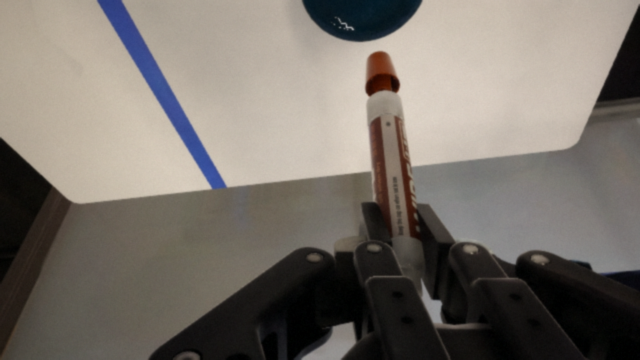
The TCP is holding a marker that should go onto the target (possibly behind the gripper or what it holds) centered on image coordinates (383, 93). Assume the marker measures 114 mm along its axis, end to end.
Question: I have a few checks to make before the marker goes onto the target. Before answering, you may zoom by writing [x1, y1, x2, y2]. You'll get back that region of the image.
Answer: [330, 50, 440, 160]
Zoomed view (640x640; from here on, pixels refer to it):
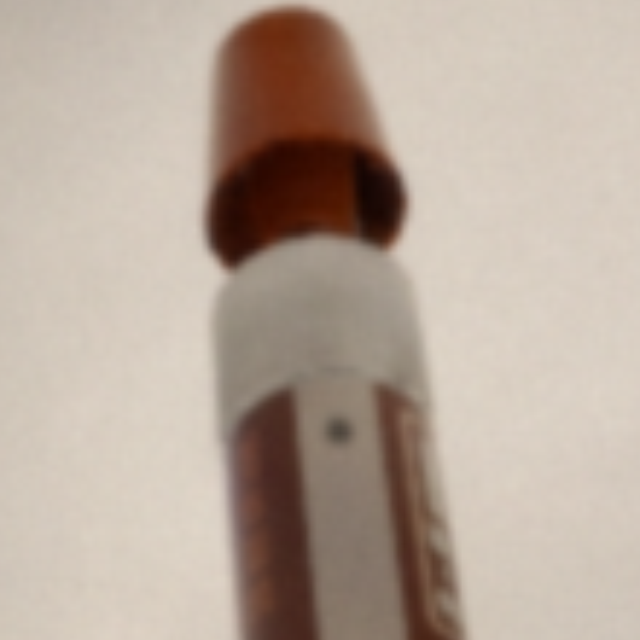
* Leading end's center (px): (313, 314)
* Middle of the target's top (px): (311, 255)
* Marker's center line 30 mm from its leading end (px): (342, 571)
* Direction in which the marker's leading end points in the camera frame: [0.02, -0.79, 0.61]
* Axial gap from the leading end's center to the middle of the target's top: 13.1 mm
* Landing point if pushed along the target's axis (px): (299, 219)
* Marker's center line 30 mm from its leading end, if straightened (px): (349, 563)

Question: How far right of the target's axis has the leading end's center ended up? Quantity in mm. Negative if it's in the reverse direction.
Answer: -0.6

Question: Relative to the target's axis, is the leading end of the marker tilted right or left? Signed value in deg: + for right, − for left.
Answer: 1

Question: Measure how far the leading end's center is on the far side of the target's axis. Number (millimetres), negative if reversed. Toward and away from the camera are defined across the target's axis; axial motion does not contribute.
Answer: -4.3

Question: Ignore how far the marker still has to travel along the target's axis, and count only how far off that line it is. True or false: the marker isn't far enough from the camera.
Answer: True
